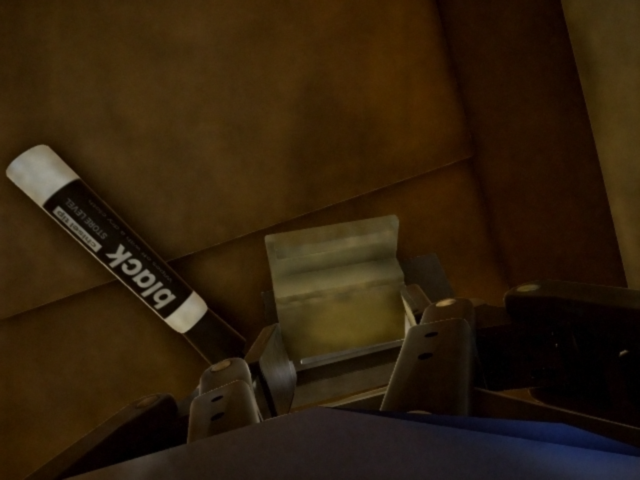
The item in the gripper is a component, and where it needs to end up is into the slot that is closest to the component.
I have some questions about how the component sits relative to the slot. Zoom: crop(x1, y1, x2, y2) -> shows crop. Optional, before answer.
crop(200, 230, 430, 460)
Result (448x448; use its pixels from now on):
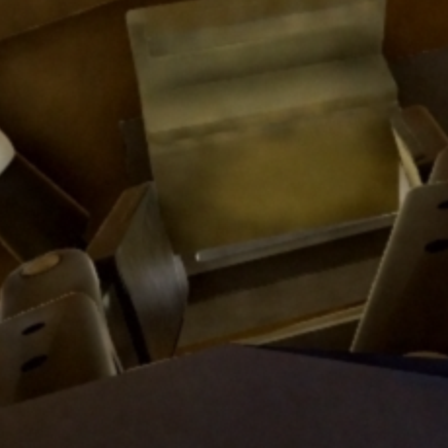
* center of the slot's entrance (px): x=294, y=186
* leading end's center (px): x=273, y=193
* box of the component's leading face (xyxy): [154, 134, 401, 260]
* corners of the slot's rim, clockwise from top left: x=177, y=166, x=383, y=117, x=418, y=208, x=197, y=262
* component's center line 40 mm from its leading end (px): x=268, y=37
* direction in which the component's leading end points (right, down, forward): [0.05, 0.75, 0.66]
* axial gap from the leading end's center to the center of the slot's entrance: 9.3 mm
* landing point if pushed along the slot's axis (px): x=274, y=212
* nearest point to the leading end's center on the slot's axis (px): x=295, y=166
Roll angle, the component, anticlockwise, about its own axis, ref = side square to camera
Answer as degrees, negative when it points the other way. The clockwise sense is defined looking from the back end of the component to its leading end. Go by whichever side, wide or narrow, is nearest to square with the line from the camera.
11
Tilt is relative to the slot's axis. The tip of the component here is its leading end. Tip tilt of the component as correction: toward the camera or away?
As correction, the tip should be tilted 13° away from the camera.
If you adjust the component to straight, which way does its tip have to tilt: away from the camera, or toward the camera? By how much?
Away from the camera, 13 degrees
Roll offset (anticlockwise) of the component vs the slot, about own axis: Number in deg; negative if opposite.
-2
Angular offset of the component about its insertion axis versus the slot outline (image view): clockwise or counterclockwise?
clockwise
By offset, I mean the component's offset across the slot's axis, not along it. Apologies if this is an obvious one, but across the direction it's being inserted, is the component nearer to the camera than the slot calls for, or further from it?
nearer
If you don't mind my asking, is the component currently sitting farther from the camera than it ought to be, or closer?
closer
